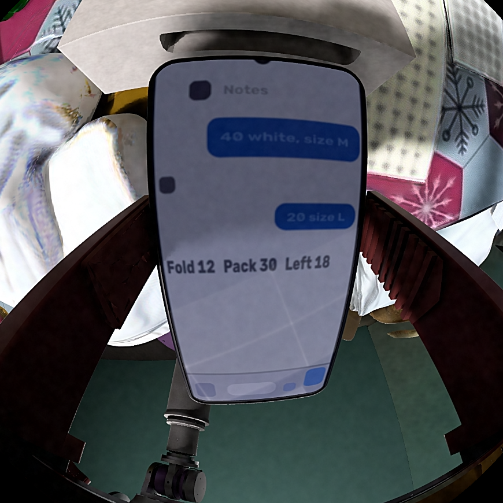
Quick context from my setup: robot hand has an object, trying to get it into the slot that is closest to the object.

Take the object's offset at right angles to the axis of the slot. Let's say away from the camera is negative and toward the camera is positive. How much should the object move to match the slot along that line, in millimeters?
-4.9 mm

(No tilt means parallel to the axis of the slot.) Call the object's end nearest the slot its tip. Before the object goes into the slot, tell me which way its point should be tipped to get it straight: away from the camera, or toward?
Away

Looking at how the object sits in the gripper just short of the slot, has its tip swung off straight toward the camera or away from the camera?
Its tip has swung 11° toward the camera.

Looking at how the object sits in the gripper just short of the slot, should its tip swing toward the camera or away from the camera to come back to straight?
Its tip should swing 11° away from the camera.
